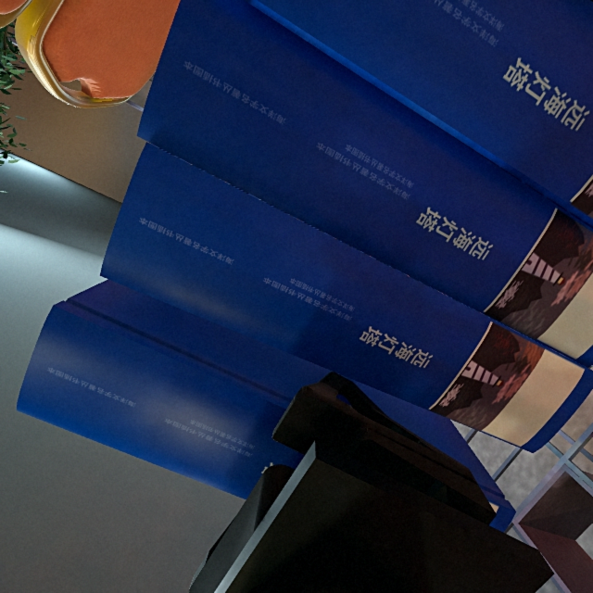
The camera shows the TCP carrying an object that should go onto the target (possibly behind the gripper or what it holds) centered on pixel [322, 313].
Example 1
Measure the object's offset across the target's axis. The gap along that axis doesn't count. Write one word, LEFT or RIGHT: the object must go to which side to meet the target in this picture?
RIGHT
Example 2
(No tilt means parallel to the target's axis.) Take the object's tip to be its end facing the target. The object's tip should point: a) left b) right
a
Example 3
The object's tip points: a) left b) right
b
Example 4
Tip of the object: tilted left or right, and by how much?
Right by 2°
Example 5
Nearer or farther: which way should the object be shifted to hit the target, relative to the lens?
Farther
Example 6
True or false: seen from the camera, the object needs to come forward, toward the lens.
False
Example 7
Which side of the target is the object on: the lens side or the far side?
the lens side
